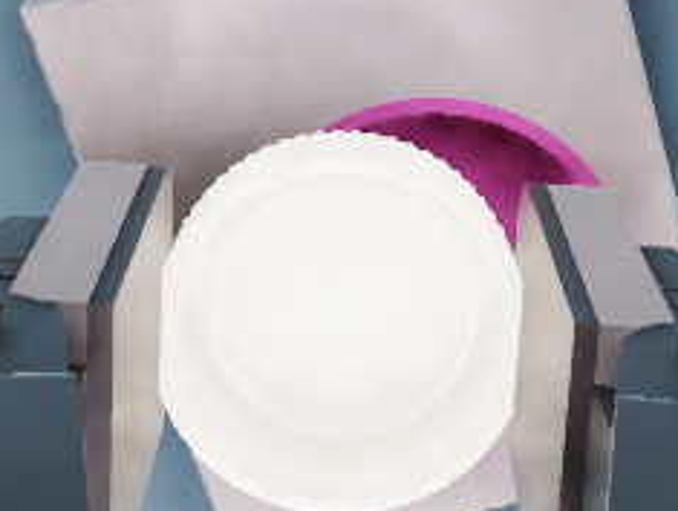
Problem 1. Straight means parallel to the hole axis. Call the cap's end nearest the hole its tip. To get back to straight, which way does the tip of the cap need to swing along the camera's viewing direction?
Toward the camera
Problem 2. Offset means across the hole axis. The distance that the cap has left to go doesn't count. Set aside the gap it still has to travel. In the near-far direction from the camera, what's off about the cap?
It's too near the camera.
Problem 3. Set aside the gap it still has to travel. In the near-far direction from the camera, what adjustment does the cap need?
Move it farther from the camera.
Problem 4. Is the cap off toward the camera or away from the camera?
toward the camera
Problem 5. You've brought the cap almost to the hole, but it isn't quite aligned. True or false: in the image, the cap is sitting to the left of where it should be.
True
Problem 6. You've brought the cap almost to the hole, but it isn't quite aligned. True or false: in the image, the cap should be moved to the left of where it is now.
False
